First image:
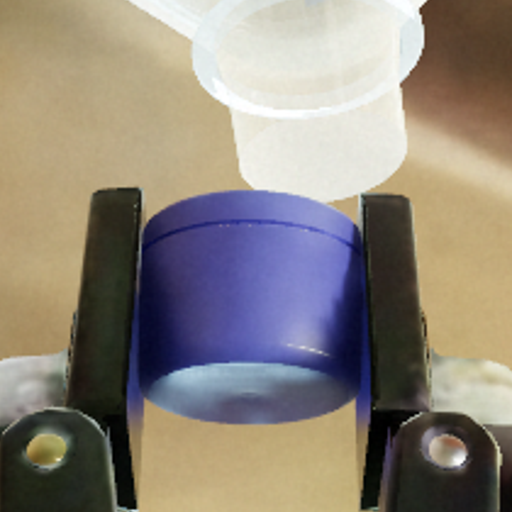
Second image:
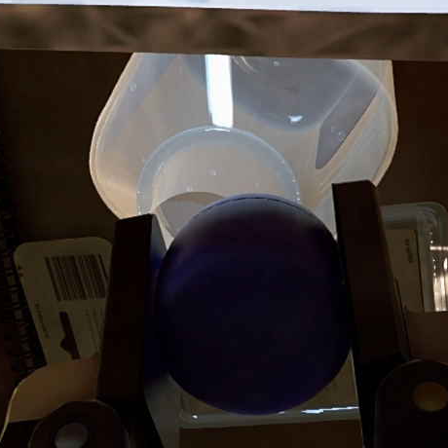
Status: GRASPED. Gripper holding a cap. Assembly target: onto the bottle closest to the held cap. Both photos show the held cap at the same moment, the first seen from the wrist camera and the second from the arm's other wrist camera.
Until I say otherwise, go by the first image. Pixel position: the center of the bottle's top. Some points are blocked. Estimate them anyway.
(324, 158)

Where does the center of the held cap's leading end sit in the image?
(252, 237)

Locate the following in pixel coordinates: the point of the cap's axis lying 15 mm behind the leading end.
(250, 344)

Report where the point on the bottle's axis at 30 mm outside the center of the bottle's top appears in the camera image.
(352, 358)

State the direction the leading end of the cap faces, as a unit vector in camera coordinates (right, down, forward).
[-0.01, -0.91, 0.41]

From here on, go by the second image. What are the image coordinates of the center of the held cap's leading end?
(254, 274)

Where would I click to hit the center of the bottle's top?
(202, 250)

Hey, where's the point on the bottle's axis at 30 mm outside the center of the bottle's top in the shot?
(169, 343)

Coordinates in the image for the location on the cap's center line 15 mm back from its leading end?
(253, 314)

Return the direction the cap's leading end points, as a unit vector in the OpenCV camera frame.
[0.04, -0.40, 0.92]

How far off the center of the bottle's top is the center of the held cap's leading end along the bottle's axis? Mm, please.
11.2 mm

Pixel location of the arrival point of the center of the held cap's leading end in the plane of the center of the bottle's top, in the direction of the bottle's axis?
(262, 243)

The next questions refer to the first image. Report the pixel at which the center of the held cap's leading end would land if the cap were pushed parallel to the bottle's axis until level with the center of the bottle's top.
(244, 165)

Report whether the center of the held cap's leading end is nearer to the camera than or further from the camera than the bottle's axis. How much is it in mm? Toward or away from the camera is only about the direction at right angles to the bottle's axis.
0.8 mm nearer

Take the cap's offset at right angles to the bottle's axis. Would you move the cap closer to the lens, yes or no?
No

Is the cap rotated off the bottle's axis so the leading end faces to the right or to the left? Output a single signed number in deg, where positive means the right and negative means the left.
+7

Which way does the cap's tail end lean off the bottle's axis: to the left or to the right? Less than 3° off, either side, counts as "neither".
left

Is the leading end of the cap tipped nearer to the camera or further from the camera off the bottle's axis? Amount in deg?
5° nearer

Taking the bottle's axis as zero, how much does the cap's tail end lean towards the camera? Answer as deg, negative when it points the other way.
-5

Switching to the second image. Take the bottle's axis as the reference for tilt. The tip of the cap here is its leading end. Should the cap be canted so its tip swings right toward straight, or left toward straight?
Right

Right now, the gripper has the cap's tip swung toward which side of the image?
Left

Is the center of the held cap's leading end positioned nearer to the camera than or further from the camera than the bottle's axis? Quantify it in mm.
4.7 mm nearer

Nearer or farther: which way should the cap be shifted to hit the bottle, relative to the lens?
Farther
